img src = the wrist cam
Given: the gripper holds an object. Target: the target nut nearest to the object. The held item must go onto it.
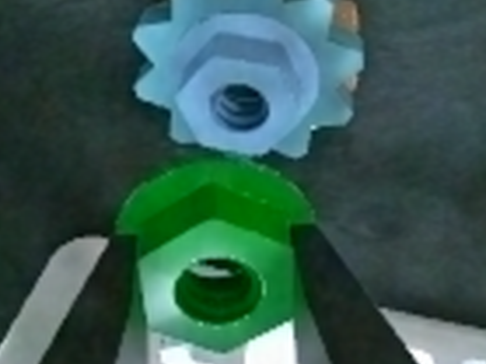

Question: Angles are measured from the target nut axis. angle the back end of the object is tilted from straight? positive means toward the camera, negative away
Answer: +15.3°
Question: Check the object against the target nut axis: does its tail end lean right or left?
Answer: right
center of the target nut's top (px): (238, 108)
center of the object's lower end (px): (215, 245)
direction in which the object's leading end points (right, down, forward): [-0.03, -0.44, 0.90]
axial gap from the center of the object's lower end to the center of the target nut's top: 37.1 mm
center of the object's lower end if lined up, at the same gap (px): (214, 243)
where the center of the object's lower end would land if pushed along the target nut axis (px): (239, 110)
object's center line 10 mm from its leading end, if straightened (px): (207, 293)
